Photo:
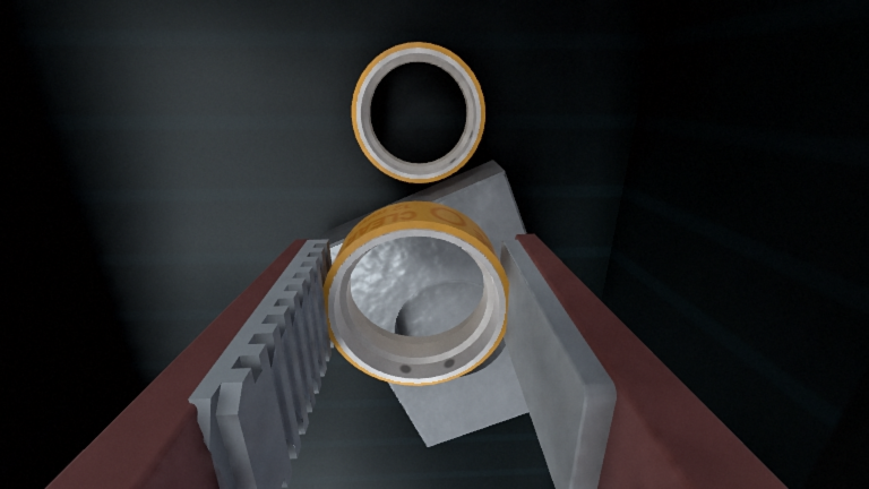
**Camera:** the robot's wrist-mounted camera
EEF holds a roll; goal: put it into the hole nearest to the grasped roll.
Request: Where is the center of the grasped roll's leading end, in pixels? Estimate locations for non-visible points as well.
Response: (417, 278)
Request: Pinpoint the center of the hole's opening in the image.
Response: (452, 331)
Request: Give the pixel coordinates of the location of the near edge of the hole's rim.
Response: (448, 280)
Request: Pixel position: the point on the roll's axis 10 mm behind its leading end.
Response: (417, 302)
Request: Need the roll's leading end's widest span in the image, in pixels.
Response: 162 px
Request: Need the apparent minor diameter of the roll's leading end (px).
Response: 144 px
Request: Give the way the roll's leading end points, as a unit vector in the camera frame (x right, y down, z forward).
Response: [-0.04, -0.38, 0.93]
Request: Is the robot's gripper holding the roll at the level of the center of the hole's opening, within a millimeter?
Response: No
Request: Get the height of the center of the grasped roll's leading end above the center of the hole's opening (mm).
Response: 26 mm
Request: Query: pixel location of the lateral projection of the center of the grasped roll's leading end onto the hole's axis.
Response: (462, 394)
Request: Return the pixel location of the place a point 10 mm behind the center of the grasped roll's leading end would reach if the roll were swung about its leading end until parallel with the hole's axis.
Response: (417, 303)
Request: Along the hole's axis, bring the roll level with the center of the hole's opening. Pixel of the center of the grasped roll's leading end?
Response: (417, 234)
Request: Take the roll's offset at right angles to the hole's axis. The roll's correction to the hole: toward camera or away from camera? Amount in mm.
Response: Away from camera, 33 mm.
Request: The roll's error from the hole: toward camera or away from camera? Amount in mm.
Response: Toward camera, 33 mm.
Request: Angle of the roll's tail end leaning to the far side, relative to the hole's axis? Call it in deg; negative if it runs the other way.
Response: 0
